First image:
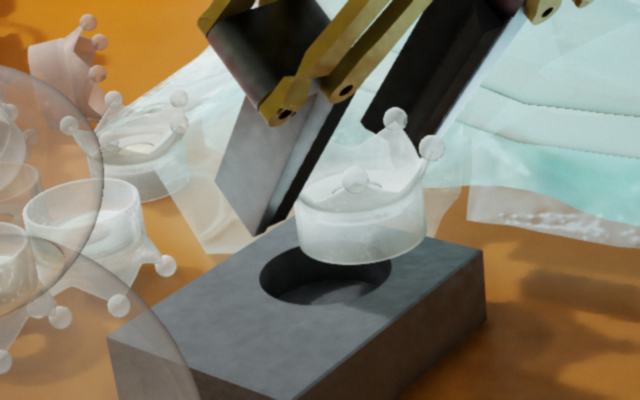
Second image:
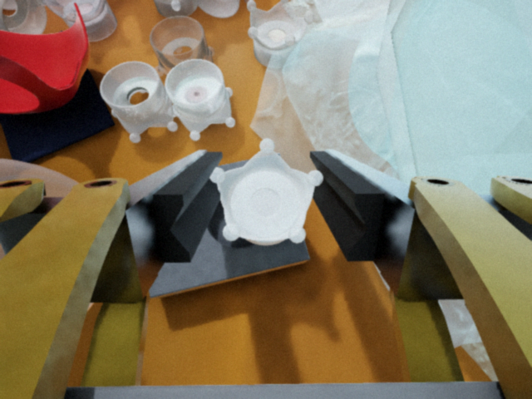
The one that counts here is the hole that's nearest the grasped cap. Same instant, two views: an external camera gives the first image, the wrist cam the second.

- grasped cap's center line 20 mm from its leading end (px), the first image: (355, 174)
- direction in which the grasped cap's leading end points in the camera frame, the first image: [0.12, 0.91, 0.40]
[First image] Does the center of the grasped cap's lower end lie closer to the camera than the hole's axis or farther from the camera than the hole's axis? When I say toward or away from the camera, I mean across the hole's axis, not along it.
farther
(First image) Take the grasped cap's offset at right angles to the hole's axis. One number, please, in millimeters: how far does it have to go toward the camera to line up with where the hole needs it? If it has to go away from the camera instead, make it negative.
+9.2 mm
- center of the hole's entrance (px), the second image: (239, 213)
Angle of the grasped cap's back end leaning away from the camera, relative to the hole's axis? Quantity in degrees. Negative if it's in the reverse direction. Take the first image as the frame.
1.5
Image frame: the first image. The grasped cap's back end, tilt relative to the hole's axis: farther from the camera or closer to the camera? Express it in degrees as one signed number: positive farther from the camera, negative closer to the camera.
1.5
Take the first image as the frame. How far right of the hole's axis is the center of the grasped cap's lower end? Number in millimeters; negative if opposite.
12.4
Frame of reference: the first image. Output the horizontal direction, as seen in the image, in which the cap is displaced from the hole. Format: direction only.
right
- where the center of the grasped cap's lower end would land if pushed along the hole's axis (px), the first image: (364, 252)
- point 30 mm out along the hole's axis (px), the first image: (314, 179)
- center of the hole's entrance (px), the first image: (325, 271)
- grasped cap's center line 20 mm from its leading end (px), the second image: (265, 198)
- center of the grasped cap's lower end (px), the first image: (363, 235)
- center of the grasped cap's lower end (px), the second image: (265, 210)
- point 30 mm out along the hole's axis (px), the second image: (232, 196)
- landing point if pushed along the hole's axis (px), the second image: (265, 213)
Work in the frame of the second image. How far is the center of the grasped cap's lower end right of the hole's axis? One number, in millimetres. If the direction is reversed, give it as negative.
15.1
